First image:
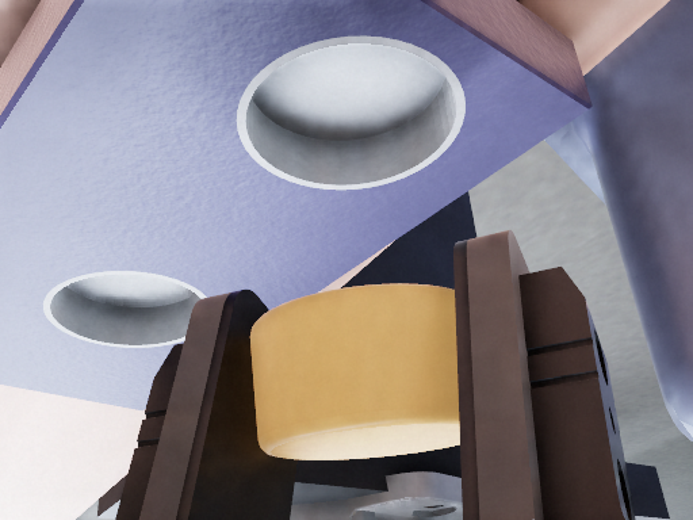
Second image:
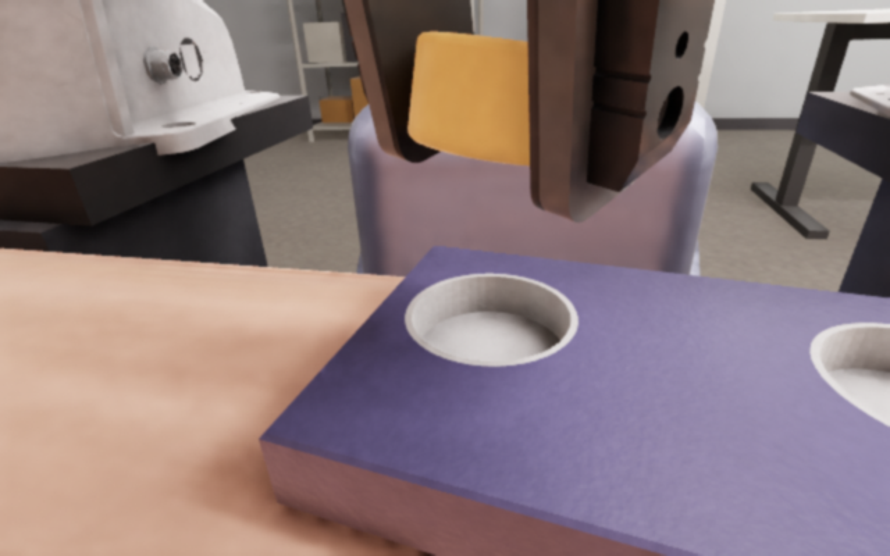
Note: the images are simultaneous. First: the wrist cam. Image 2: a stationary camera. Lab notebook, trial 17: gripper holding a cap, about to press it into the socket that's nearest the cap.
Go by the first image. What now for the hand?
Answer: Tilt the cap's back end 10° towards the camera, pivoting on its leading end. Shift the cap 0.6 mm right and 0.5 mm towards the camera. Then guide it straight in.
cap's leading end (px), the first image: x=366, y=319
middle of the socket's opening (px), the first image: x=351, y=122
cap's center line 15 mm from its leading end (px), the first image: x=377, y=433
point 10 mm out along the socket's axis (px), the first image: x=356, y=174
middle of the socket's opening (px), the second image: x=490, y=312
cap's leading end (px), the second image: x=496, y=148
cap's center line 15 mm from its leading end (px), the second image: x=511, y=54
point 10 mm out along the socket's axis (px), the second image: x=490, y=269
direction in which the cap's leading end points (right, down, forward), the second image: [-0.13, 0.91, 0.40]
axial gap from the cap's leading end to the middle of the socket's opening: 33.7 mm
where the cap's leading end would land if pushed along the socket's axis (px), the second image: x=493, y=313
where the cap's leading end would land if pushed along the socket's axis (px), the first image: x=347, y=125
